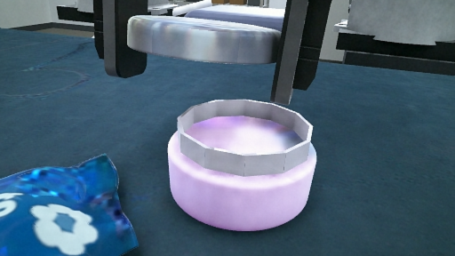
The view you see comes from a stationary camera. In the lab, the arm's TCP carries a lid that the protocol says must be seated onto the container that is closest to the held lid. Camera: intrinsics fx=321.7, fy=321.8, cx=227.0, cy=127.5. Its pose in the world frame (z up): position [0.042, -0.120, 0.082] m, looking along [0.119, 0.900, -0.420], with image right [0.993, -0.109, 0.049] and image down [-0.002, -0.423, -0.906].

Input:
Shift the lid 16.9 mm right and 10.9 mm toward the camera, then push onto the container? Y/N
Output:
No. Swing the lid's back end 3.0° left and 5.4° toward the camera, pivoting on its bottom. Then make that move, and slide it straight on.

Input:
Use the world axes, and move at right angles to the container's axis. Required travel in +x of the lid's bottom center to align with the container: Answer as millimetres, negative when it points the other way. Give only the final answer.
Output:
15.5

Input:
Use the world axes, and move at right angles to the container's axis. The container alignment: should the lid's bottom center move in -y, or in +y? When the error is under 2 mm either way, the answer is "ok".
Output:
-y

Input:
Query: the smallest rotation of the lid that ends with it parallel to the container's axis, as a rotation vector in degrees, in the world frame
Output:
[5, -4, 0]

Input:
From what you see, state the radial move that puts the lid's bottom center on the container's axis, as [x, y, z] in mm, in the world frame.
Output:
[15.5, -12.8, 0.0]

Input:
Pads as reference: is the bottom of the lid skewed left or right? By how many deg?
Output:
right, 0.1°

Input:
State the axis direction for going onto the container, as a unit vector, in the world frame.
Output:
[0.00, 0.00, -1.00]

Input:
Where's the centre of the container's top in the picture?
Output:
(244,121)

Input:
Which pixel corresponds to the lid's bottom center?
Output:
(205,51)

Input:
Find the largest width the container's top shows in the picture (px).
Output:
135 px

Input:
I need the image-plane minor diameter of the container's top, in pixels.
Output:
55 px

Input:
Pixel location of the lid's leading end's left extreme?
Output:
(129,43)

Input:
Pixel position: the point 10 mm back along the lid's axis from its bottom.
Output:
(207,25)

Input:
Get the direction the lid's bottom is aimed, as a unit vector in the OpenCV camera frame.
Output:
[-0.10, 0.94, 0.33]

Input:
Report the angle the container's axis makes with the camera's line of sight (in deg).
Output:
66.5°

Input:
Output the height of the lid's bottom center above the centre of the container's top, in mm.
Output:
25.1 mm

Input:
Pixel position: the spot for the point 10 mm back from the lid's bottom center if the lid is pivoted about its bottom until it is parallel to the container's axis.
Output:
(206,25)

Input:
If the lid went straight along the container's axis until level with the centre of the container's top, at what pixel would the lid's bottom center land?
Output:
(204,109)
